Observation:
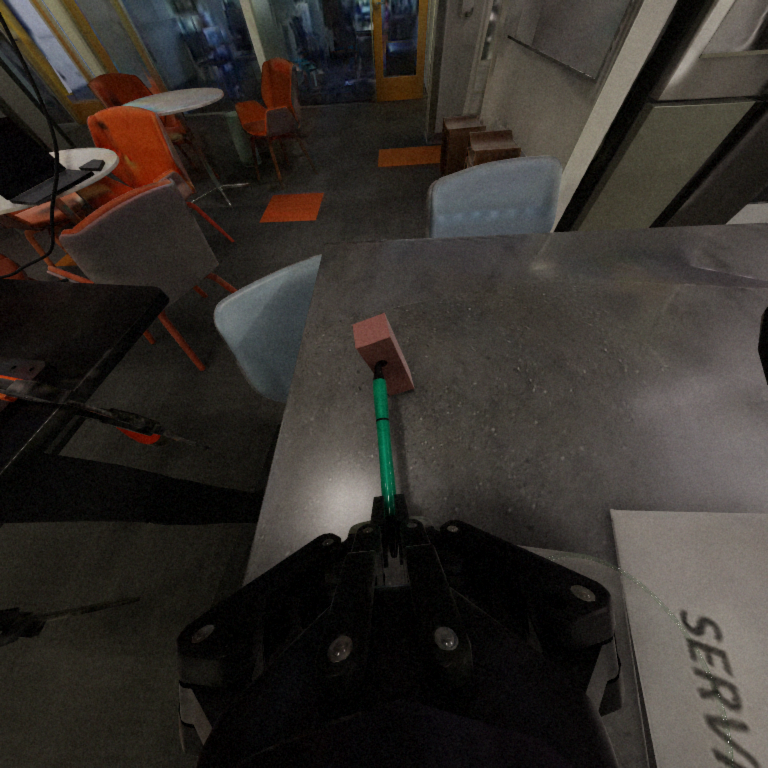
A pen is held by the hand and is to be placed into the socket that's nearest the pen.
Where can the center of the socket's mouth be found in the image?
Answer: (381, 363)

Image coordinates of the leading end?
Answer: (377, 365)

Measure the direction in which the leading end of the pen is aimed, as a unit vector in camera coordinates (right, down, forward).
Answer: [-0.08, -0.86, 0.50]

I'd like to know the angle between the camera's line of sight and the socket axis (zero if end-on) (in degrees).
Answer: 55

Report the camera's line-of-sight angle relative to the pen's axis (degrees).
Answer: 55

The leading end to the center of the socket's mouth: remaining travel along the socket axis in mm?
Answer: 1 mm

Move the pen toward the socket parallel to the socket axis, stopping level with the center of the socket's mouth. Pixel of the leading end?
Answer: (377, 364)

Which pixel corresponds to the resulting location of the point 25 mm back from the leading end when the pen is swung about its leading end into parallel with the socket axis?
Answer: (382, 389)

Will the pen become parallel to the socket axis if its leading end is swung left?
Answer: yes

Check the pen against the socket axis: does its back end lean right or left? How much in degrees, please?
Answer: 4° left
